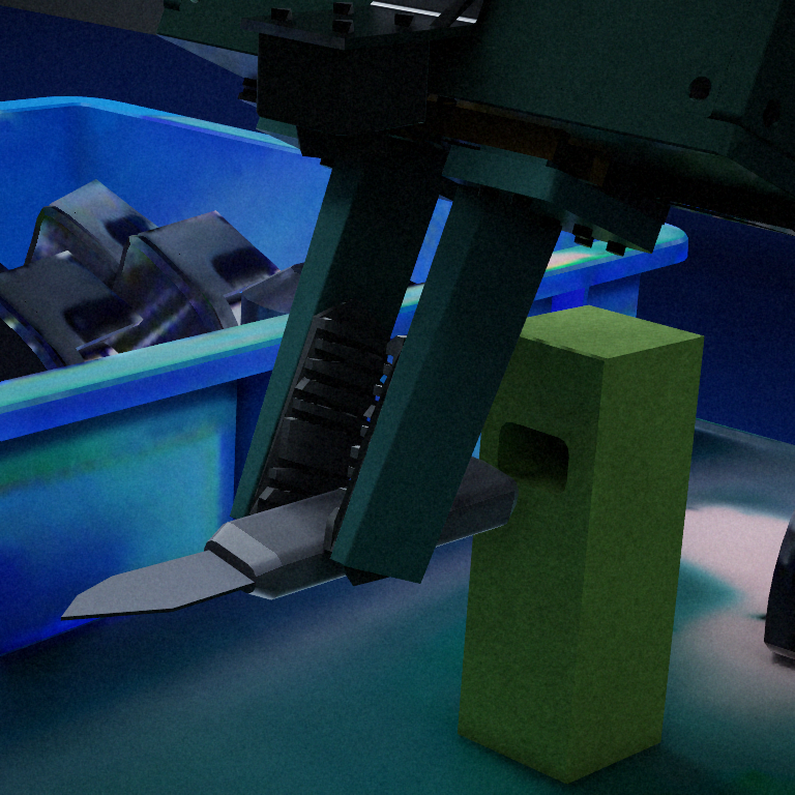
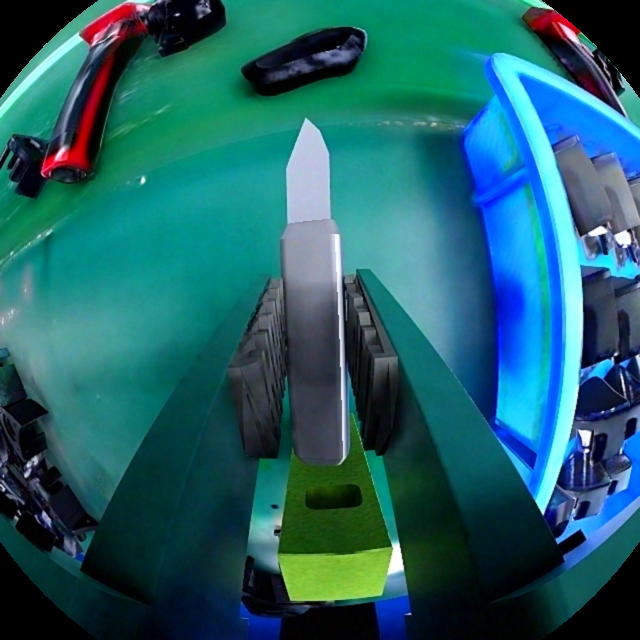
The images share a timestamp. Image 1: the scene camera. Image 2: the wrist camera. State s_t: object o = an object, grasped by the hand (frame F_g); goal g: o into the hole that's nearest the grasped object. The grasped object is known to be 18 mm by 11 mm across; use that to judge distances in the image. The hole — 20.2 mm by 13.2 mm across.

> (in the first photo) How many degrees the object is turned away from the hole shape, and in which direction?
11° clockwise
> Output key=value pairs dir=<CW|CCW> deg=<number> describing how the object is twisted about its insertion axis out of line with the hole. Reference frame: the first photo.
dir=CW deg=11
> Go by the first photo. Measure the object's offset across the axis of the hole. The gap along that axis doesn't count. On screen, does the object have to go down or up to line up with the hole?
Up
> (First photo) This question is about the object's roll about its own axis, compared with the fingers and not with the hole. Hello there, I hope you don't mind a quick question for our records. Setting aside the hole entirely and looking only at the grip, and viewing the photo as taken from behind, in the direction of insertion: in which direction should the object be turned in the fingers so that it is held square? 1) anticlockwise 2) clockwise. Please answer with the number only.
1
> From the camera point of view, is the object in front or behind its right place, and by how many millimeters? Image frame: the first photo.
In front, 1.9 mm
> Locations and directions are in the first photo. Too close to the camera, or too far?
Too close.
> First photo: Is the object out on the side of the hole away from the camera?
No
